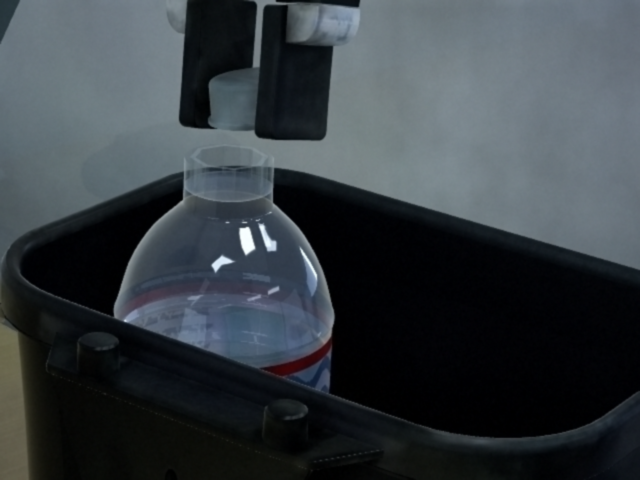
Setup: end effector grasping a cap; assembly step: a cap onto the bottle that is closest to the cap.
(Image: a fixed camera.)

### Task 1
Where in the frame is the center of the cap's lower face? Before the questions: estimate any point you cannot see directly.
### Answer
x=260, y=118
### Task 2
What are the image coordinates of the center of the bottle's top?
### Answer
x=229, y=156
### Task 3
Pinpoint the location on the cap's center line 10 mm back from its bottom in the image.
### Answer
x=256, y=83
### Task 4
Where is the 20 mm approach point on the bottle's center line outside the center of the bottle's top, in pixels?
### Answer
x=231, y=88
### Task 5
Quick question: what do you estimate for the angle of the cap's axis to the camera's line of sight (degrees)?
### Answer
77
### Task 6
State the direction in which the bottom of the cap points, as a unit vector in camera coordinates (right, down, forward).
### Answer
[0.09, 0.96, 0.28]
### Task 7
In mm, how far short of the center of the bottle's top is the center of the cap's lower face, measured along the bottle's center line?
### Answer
9.7 mm
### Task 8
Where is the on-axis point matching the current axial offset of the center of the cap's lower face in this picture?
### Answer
x=230, y=124
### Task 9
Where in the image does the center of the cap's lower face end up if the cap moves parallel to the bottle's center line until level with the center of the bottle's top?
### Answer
x=258, y=150
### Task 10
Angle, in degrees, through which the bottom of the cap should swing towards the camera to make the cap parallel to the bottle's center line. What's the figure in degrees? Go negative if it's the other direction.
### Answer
-5
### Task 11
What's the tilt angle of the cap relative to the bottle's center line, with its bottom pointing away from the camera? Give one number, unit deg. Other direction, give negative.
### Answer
-5
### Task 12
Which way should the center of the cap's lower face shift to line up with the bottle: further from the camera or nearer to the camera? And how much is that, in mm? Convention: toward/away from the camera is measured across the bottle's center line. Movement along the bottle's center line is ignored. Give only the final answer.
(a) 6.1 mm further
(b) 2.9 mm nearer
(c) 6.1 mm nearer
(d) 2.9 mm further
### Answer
c
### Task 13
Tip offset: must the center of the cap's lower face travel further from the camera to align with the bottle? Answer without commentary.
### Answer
no
